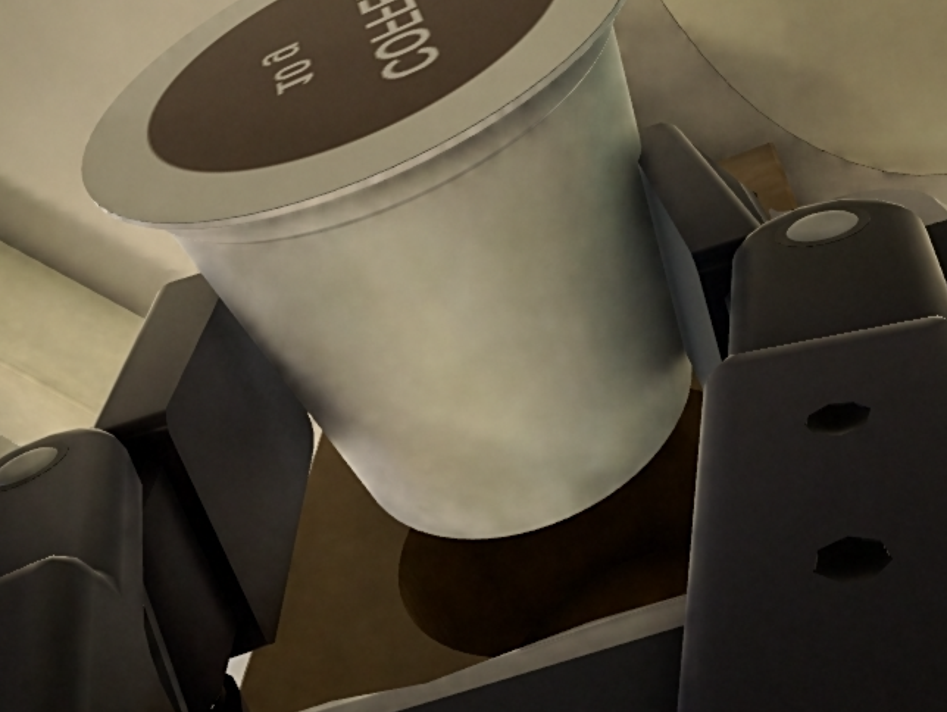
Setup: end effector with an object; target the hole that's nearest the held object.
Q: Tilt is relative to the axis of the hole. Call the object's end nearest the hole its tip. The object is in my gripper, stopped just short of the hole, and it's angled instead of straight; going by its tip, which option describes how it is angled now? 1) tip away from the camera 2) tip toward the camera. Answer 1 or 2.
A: 1

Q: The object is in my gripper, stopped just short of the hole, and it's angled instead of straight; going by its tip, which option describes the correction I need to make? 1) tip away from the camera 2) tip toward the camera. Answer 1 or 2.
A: 2
